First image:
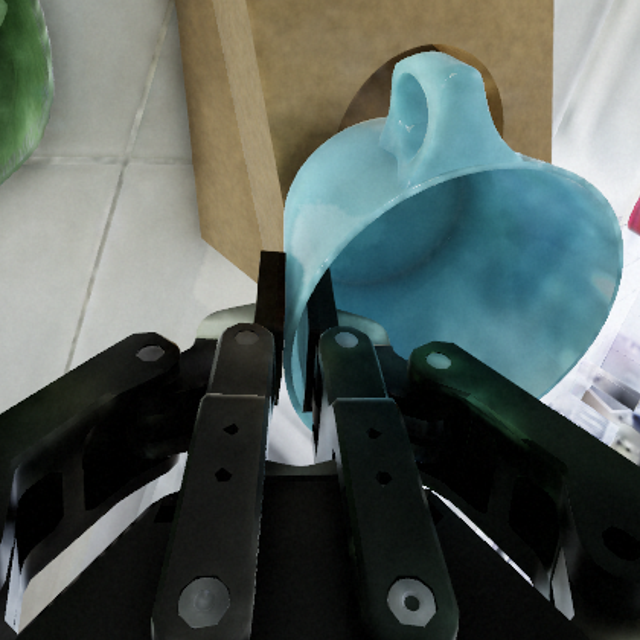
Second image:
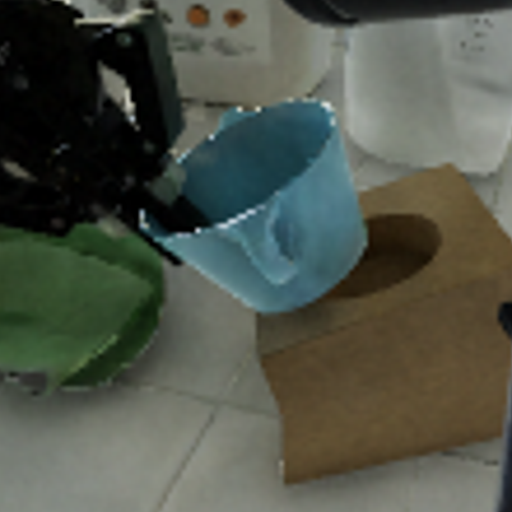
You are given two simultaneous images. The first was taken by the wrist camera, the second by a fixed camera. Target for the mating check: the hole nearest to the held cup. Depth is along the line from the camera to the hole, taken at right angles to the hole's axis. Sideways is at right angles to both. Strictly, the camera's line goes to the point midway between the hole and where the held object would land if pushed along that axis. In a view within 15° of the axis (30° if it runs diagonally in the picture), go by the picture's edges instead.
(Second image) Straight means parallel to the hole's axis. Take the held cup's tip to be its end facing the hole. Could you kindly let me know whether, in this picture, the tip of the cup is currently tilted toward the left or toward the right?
The tip is tilted toward the right.

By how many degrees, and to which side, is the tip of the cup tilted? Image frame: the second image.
12° to the right

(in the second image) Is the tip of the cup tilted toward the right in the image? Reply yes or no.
yes

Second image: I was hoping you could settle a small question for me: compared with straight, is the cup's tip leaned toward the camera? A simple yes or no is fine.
No

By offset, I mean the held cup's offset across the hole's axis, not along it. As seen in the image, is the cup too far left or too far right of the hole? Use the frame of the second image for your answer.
Too far left

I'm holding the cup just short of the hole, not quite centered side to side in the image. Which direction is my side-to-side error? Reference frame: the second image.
Leftward.

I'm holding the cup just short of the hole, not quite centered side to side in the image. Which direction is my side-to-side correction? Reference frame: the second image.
Rightward.

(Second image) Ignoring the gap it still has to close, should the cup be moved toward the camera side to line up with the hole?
No
